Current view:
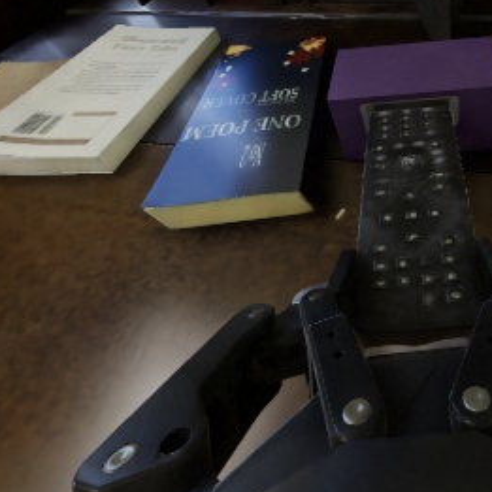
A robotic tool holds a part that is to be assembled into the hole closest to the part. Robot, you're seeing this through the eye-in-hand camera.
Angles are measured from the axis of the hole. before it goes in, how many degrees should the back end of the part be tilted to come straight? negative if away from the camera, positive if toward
-4°
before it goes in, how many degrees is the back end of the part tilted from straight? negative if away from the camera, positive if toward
+4°
